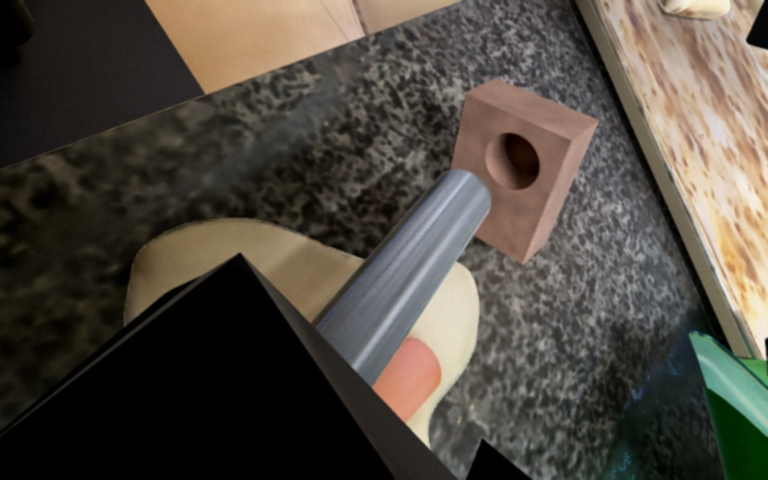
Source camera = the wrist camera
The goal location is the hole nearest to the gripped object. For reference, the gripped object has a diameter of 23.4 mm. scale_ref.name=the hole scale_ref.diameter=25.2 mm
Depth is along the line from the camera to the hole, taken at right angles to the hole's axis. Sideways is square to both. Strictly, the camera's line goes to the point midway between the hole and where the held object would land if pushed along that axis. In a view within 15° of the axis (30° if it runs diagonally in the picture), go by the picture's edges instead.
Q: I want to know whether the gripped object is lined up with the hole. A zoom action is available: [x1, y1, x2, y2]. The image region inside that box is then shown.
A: [220, 50, 580, 410]
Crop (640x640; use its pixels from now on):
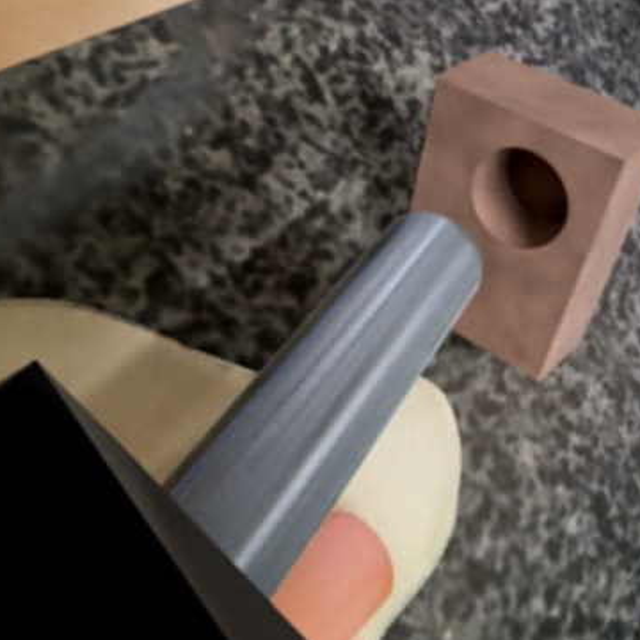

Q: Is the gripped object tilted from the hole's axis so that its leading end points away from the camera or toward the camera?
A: away

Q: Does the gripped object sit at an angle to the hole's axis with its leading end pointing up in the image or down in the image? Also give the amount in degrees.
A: up, 11 deg

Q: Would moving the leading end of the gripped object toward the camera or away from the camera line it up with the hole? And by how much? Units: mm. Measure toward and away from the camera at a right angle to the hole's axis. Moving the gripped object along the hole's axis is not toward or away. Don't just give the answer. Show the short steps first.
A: Leading end at [431, 258], hole at [517, 199]
Gap along the axis ≈ 30.9 mm
Pushed straight in, it lands at [506, 206]
Its miss has a component of 13.1 px away from the camera
Scale that way ≈ 3.51 px/mm
Offset = 13.1 / 3.51 = 3.7 mm
So: toward, 3.7 mm
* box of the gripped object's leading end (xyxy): [381, 210, 483, 304]
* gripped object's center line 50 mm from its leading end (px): [322, 401]
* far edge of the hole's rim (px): [482, 223]
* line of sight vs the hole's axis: 37 deg
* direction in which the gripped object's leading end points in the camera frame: [0.50, -0.57, 0.66]
